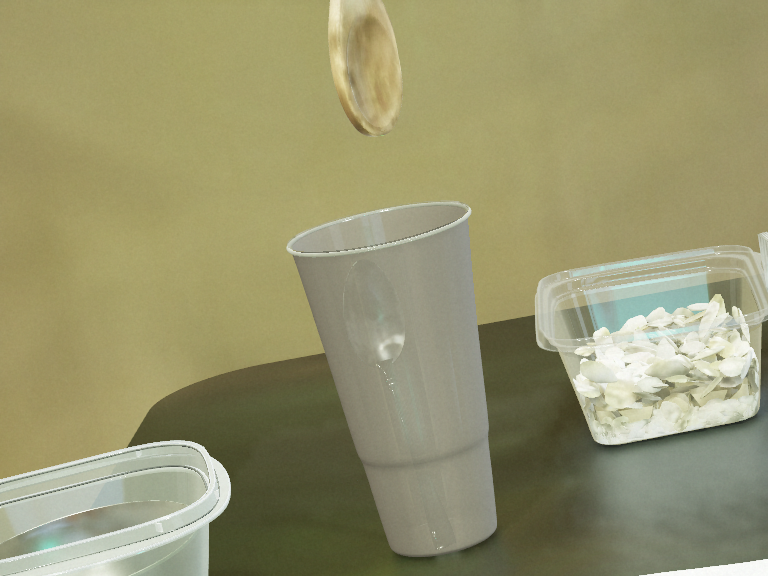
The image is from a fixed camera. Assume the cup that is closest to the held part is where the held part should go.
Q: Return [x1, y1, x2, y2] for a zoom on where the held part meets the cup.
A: [210, 0, 620, 410]
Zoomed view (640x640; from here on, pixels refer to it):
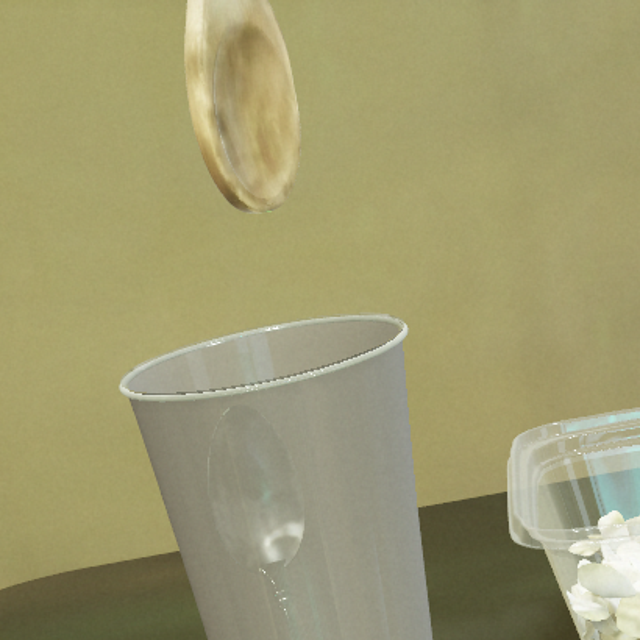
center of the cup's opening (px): (262, 353)
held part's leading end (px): (263, 211)
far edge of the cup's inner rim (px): (257, 327)
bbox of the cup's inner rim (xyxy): [124, 314, 400, 392]
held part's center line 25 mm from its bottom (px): (252, 136)
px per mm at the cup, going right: 3.0
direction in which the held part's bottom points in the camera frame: [0.14, 0.97, 0.19]
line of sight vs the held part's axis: 82 degrees
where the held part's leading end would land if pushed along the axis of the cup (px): (292, 349)
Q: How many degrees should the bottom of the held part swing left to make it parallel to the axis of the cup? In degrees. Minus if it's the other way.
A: -3
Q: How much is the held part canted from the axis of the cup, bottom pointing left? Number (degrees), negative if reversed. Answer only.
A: +3
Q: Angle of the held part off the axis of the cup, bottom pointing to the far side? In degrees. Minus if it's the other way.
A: -1
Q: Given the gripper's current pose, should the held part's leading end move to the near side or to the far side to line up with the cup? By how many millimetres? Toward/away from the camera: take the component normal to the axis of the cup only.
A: Can't tell exactly from this view: probably between 1.0 mm to the near side and 11.0 mm to the far side. I'd look again from closer, or from another side.
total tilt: 4 degrees
